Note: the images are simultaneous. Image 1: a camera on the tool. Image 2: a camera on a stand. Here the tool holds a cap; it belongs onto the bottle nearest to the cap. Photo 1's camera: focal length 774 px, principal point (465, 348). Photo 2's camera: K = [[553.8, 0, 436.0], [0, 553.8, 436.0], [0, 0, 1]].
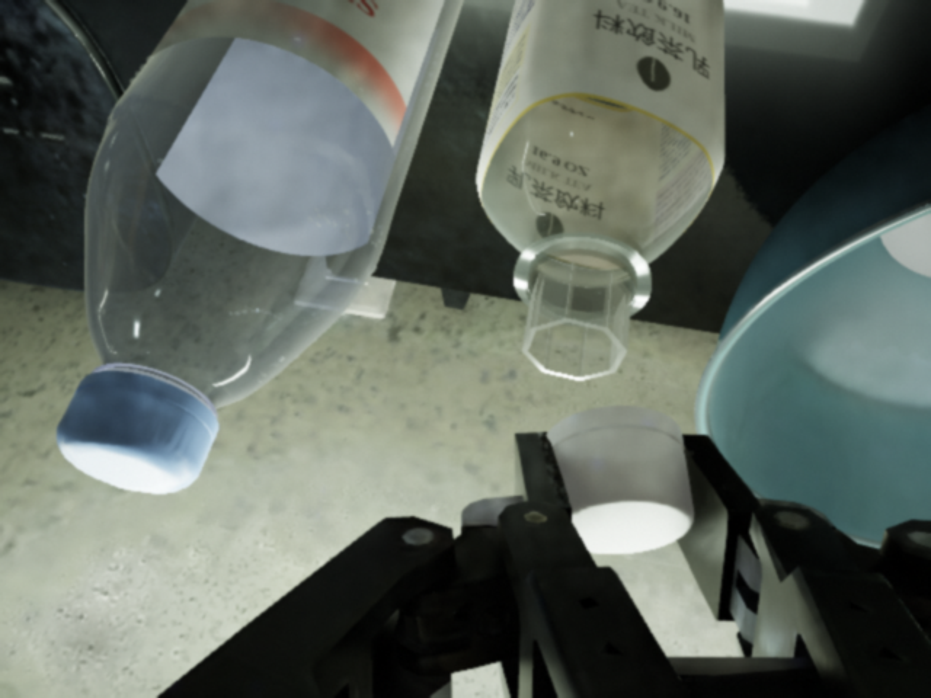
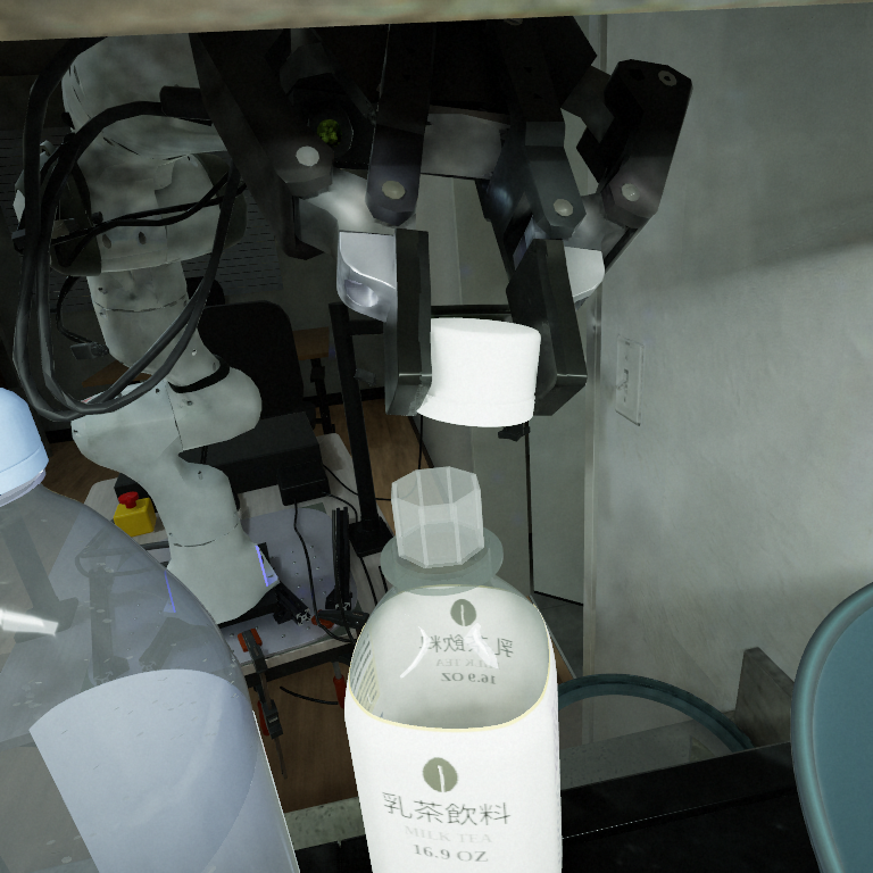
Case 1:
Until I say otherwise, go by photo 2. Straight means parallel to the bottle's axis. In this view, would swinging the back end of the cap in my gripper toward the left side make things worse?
No
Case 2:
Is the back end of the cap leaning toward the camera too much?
No
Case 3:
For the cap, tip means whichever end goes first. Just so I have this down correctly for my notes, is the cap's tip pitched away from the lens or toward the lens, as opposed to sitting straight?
Toward
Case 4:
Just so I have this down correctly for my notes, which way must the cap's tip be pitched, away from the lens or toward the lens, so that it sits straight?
Away
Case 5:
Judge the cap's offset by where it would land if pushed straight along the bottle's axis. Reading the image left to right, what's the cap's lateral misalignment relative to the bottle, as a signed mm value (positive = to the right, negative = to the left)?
+11 mm
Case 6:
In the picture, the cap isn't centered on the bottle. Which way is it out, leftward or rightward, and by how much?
Rightward, 11 mm
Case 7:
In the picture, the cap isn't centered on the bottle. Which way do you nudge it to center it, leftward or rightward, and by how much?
Leftward, 11 mm
